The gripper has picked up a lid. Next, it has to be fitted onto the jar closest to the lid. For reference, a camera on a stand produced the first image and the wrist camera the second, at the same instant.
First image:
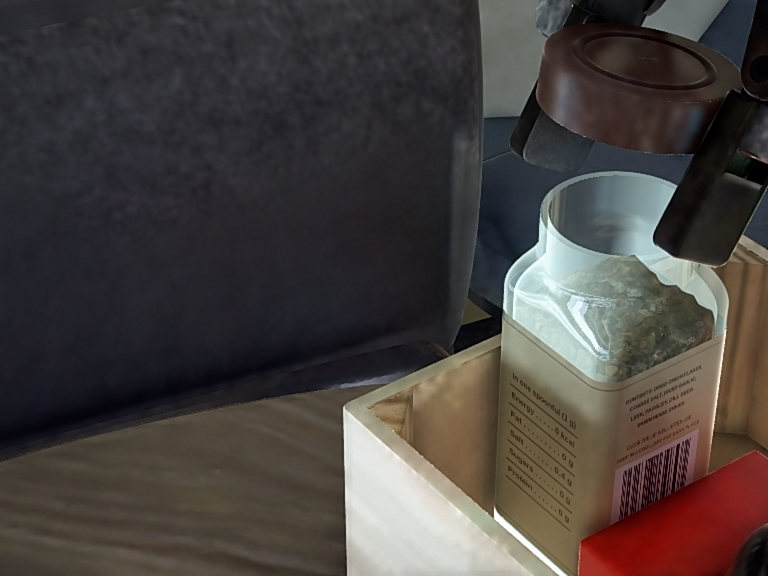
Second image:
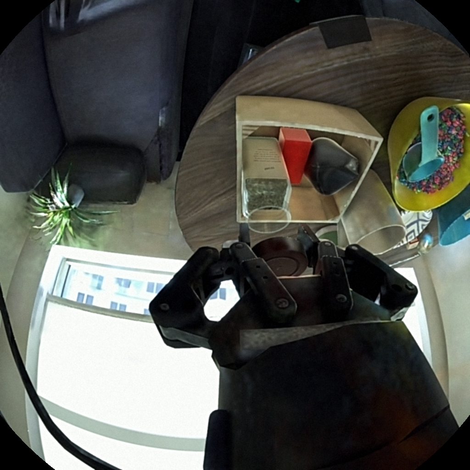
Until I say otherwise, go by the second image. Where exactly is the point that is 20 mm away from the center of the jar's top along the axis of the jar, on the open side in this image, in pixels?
x=270, y=241
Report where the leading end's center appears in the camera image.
x=276, y=255
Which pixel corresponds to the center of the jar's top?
x=268, y=220
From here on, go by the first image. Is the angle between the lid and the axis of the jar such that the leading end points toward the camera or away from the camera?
toward
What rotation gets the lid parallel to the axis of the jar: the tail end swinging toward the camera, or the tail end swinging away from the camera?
toward
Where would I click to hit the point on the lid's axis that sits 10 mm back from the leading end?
x=643, y=70
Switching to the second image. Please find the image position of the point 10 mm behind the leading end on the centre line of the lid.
x=278, y=266
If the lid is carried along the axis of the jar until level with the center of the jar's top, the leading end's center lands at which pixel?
x=272, y=223
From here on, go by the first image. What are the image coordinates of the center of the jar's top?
x=622, y=214
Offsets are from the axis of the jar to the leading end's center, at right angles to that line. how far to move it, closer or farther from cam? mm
farther, 5.6 mm
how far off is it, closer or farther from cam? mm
closer, 5.6 mm
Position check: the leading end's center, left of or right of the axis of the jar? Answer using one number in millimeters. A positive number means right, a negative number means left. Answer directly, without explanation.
+0.4
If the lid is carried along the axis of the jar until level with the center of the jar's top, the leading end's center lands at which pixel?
x=623, y=227
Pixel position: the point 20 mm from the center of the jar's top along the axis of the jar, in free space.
x=629, y=140
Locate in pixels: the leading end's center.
x=633, y=111
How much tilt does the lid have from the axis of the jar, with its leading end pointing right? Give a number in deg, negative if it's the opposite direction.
-7
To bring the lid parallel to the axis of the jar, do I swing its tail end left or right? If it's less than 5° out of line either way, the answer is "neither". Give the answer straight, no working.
left
